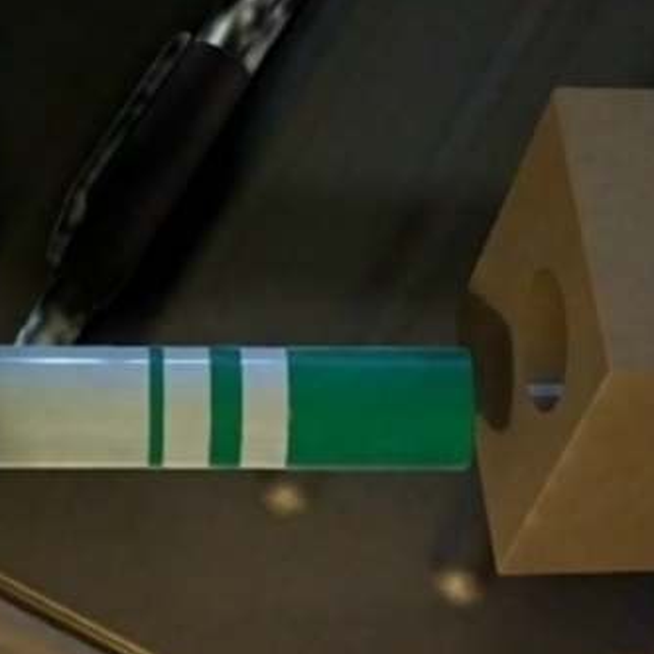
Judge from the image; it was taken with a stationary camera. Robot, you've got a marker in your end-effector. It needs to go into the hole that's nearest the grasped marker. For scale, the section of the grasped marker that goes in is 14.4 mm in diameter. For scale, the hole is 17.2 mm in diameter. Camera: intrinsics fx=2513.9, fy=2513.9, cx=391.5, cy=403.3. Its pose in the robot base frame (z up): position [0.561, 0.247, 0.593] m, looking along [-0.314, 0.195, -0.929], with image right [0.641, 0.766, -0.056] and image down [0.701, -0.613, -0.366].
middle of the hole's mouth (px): (544, 340)
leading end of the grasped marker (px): (467, 408)
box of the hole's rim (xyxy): [522, 267, 567, 413]
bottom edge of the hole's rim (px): (544, 414)
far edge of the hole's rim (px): (522, 341)
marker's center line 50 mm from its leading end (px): (43, 406)
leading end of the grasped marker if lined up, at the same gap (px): (481, 340)
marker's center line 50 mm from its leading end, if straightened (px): (46, 413)
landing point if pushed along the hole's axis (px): (529, 408)

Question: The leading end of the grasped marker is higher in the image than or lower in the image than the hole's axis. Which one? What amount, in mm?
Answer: lower, 8.0 mm

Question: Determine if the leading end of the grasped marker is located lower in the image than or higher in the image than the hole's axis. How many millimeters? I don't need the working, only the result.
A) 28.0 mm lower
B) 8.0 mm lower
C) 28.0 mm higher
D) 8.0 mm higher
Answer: B

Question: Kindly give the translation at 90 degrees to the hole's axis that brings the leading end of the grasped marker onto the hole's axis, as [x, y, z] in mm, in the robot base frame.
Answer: [-2.8, 4.8, 8.4]

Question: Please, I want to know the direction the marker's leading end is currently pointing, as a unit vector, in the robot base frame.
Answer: [0.60, 0.78, -0.16]

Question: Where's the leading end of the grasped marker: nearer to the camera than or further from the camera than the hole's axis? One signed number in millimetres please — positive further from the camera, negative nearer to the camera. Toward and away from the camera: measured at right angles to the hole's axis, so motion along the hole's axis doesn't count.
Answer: 6.1

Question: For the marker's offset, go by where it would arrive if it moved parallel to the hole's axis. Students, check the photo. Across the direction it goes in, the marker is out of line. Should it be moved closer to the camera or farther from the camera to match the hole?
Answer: Closer

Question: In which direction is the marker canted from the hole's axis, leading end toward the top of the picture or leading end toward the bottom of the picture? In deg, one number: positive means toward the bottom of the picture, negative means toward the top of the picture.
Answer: 1

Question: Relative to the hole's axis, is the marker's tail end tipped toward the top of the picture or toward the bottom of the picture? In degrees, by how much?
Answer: up, 1 degree

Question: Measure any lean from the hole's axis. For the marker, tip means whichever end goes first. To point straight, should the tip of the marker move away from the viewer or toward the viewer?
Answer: away

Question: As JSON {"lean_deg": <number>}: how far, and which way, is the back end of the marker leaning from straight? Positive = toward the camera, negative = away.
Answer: {"lean_deg": -8}
